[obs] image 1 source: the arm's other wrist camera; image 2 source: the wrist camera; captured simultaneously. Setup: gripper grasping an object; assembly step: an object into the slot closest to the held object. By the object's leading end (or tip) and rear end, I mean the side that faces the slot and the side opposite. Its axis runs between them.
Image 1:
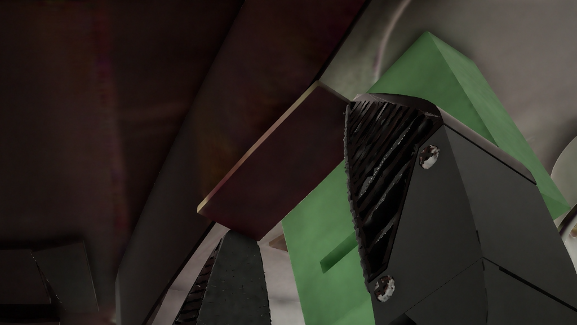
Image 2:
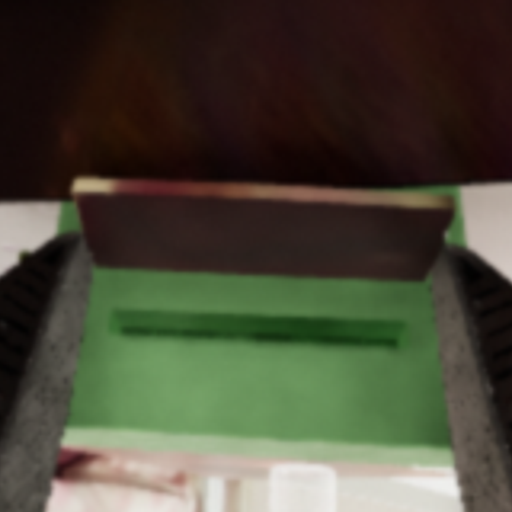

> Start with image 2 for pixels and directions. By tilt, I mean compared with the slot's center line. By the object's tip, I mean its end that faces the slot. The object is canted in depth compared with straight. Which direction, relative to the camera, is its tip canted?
Toward the camera
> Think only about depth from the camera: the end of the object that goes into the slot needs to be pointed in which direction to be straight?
Away from the camera
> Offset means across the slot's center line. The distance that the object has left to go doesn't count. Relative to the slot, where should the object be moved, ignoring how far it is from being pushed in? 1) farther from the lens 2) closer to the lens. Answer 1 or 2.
2
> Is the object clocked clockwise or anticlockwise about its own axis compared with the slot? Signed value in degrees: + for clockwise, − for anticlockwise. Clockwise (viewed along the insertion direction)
1
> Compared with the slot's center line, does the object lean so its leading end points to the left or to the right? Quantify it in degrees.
Left, 1 degree
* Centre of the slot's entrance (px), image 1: [380, 216]
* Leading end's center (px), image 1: [314, 187]
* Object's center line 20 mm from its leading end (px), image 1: [261, 158]
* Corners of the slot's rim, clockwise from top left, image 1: [319, 261], [447, 150], [454, 163], [323, 274]
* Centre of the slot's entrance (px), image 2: [256, 327]
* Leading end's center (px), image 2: [255, 270]
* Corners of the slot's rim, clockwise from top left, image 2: [110, 308], [408, 321], [410, 348], [107, 334]
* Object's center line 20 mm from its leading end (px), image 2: [257, 206]
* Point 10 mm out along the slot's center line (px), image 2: [255, 313]
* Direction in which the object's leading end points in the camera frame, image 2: [0.05, 0.65, 0.76]
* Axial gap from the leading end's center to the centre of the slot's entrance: 28 mm
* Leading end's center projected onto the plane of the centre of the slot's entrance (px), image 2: [256, 317]
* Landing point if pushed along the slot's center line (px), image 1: [378, 211]
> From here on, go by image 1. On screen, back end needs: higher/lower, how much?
Lower, 7°
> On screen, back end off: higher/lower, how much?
Higher, 7°
